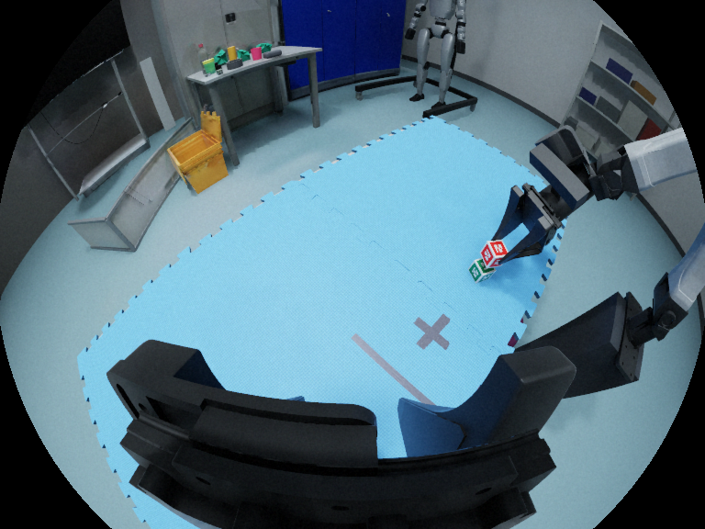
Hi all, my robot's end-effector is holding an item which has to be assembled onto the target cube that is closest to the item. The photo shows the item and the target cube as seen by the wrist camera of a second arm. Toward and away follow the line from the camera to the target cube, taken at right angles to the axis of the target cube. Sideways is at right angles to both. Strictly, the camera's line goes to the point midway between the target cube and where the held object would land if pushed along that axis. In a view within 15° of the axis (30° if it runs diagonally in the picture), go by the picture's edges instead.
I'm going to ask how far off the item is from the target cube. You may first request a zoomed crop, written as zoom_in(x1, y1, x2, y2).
zoom_in(430, 210, 530, 310)
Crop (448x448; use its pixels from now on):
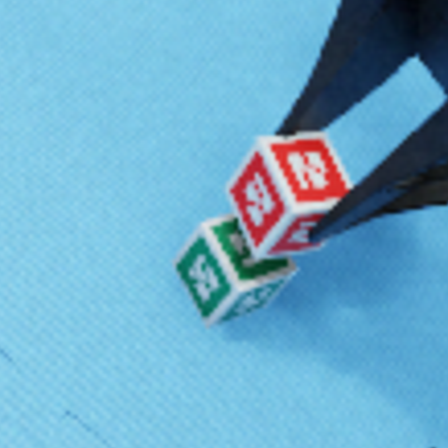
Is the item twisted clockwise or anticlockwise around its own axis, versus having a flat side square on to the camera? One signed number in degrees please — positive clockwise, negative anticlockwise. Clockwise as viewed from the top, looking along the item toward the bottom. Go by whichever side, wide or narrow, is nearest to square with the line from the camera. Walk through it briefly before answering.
Across its bottom, its midline runs from x=256, y=184 to x=288, y=255
Square to the camera, that would run from x=241, y=191 to x=303, y=246
So it's rolled about 33° clockwise
So: 33
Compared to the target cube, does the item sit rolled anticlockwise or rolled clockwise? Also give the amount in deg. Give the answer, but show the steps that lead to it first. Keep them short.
Across its bottom, its midline runs from x=256, y=184 to x=288, y=255
Matched to the target cube, that would run from x=251, y=185 to x=293, y=254
So it's rolled about 9° clockwise
So: clockwise, 9°
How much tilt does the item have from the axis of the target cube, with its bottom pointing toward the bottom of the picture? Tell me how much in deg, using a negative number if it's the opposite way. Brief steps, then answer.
Bottom at x=272, y=219
30 mm back along its center line: x=306, y=174
If it were straight, that would be at x=307, y=174
The difference has a component of 0.7 px toward the top of the picture
At about 2.68 px/mm, that's 0.7 / 2.68 = 0.3 mm
Its top leans asin(0.3 / 30) = 1° that way, so its bottom points toward the bottom of the picture
So: 1
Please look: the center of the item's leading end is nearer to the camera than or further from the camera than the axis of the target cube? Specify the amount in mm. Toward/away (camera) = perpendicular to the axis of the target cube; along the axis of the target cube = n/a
Hard to tell from this view: probably between 3.0 mm nearer and 7.0 mm further. A closer look or another angle would help.
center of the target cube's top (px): x=250, y=246
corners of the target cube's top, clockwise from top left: x=200, y=222, x=259, y=202, x=299, y=270, x=240, y=292
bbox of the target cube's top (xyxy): [200, 202, 299, 292]
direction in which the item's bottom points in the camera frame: [0.00, 0.52, 0.85]
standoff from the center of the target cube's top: 17.8 mm
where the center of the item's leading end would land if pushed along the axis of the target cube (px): x=252, y=243
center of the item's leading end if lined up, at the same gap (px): x=269, y=222
